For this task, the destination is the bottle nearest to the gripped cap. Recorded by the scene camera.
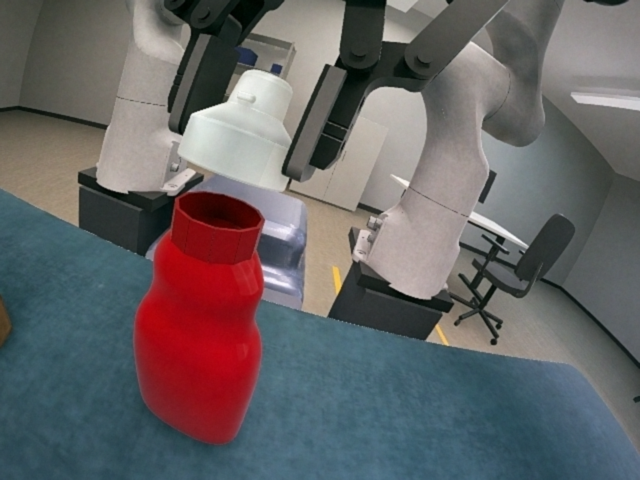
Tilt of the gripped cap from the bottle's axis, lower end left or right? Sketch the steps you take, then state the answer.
Lower end at (230, 170)
30 mm back along its center line: (263, 93)
If it were straight, that would be at (256, 90)
The difference has a component of 7.9 px right
At about 2.84 px/mm, that's 7.9 / 2.84 = 2.8 mm
Its tail end leans asin(2.8 / 30) = 5° that way, so its lower end points left
Final answer: Left

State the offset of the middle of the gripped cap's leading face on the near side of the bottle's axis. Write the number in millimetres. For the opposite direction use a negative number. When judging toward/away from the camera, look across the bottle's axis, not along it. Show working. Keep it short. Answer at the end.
Lower end at (230, 170), bottle at (220, 208)
Gap along the axis ≈ 15.3 mm
Pushed straight on, it lands at (221, 209)
Its miss has a component of 0.2 px to the near side
Scale that way ≈ 0.98 px/mm
Offset = 0.2 / 0.98 = 0.2 mm
Final answer: 0.2

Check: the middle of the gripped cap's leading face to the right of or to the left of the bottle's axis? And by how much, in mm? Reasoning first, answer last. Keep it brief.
Lower end at (230, 170), bottle at (220, 208)
Gap along the axis ≈ 15.3 mm
Pushed straight on, it lands at (221, 209)
Its miss has a component of 0.9 px right
Scale that way ≈ 2.6 px/mm
Offset = 0.9 / 2.6 = 0.3 mm
Final answer: Right, 0.3 mm

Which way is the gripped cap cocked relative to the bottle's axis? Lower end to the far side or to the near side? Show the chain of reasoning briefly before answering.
If it were straight, the gripped cap would be seen about 76° from end-on
It's seen about 84° from end-on
Its tail end leans 84 - 76 = 8° to the far side, so its lower end points to the near side
Final answer: Near side
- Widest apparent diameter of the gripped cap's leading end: 113 px
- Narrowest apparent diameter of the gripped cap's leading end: 13 px
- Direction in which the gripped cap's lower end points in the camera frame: [-0.39, 0.89, 0.21]
